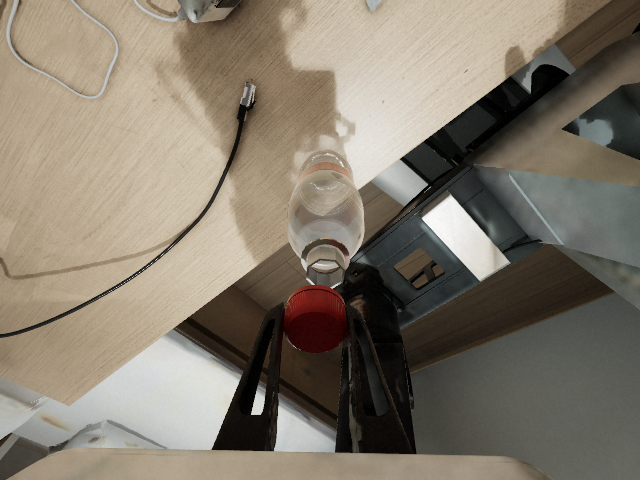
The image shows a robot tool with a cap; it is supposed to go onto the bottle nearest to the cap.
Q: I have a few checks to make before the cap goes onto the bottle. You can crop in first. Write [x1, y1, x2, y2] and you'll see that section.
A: [260, 230, 390, 360]
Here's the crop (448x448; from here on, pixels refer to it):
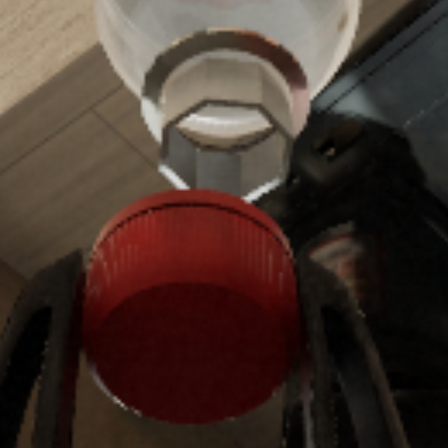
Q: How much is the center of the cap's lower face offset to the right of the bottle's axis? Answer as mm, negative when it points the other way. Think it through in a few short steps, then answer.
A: Leading end at (192, 271), bottle at (225, 153)
Gap along the axis ≈ 33.6 mm
Pushed straight on, it lands at (198, 135)
Its miss has a component of 27.0 px left
Scale that way ≈ 5.5 px/mm
Offset = 27.0 / 5.5 = 4.9 mm
Answer: -4.9
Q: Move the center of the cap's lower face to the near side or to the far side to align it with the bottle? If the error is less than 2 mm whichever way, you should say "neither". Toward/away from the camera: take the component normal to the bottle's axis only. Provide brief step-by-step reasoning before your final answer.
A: Leading end at (192, 271), bottle at (225, 153)
Gap along the axis ≈ 33.6 mm
Pushed straight on, it lands at (198, 135)
Its miss has a component of 17.1 px to the near side
Scale that way ≈ 4.37 px/mm
Offset = 17.1 / 4.37 = 3.9 mm
Answer: Far side
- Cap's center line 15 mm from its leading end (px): (190, 345)
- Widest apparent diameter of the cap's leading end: 204 px
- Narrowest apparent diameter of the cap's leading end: 159 px
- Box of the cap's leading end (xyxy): [90, 188, 294, 347]
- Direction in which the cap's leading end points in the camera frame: [0.01, -0.45, 0.89]
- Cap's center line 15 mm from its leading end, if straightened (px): (188, 351)
